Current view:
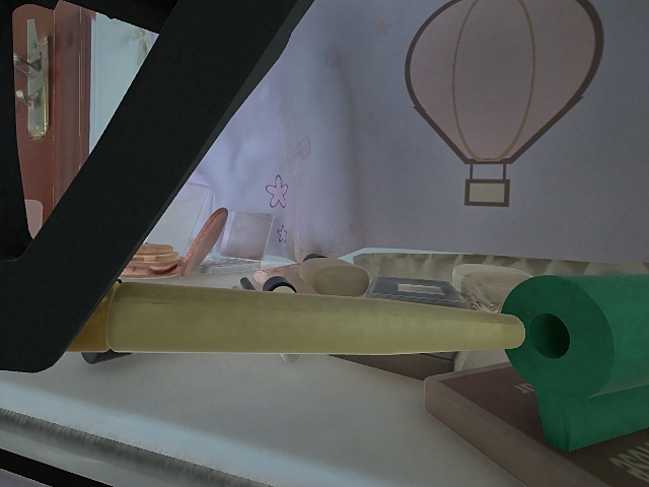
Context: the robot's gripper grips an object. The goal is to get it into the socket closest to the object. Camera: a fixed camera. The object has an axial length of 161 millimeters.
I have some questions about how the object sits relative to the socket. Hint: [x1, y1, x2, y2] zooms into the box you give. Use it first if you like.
[340, 160, 640, 460]
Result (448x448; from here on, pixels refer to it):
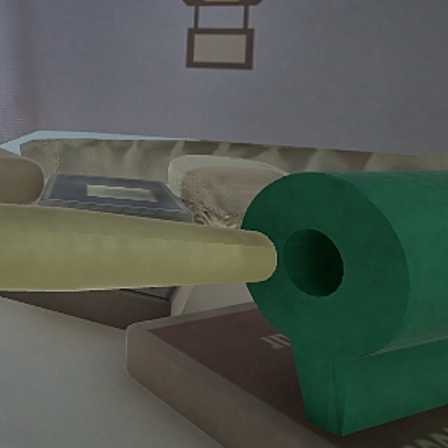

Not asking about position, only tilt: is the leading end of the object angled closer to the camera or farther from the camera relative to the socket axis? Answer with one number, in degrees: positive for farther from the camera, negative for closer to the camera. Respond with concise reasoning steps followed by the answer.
If it were straight, the object would be seen about 41° from end-on
It's seen about 44° from end-on
Its tail end leans 44 - 41 = 3° farther from the camera, so its leading end points closer to the camera
=> -3

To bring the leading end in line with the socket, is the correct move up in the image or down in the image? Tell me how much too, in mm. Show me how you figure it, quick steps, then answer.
Leading end at (262, 256), socket at (311, 262)
Gap along the axis ≈ 12.4 mm
Pushed straight in, it lands at (317, 250)
Its miss has a component of 11.1 px up in the image
Scale that way ≈ 6.63 px/mm
Offset = 11.1 / 6.63 = 1.7 mm
=> 1.7 mm down

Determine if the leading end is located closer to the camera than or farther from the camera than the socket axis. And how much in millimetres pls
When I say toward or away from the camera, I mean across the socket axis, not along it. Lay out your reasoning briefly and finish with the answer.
Leading end at (262, 256), socket at (311, 262)
Gap along the axis ≈ 12.4 mm
Pushed straight in, it lands at (317, 250)
Its miss has a component of 9.4 px closer to the camera
Scale that way ≈ 5.75 px/mm
Offset = 9.4 / 5.75 = 1.6 mm
=> 1.6 mm closer

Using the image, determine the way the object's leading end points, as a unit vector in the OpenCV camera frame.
[0.95, 0.10, 0.31]

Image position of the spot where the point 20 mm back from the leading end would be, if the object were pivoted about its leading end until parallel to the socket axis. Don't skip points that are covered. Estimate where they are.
(156, 266)
